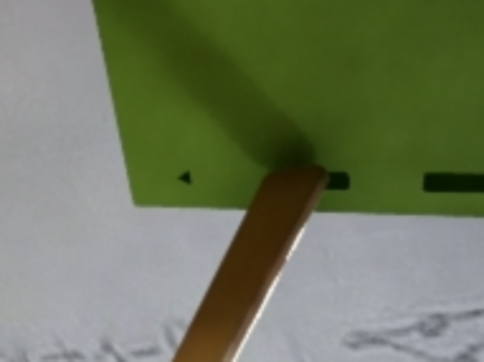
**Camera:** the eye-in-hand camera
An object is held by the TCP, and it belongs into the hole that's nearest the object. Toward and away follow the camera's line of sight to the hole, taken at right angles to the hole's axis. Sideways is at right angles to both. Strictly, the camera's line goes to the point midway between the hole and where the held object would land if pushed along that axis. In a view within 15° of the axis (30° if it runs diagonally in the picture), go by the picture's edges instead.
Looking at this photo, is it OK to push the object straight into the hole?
No. Turn the object 10° clockwise, as seen from its rear end. Shift the object 3.1 mm to the right and 0.5 mm further from the camera. Then push it straight in.
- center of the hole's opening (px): (314,180)
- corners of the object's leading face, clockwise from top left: (267,169), (326,160), (330,176), (272,184)
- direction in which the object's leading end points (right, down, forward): [0.33, -0.49, 0.80]
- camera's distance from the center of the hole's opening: 15.3 cm
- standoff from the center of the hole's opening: 1.2 mm
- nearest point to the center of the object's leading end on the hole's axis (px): (313,183)
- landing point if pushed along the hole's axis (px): (300,169)
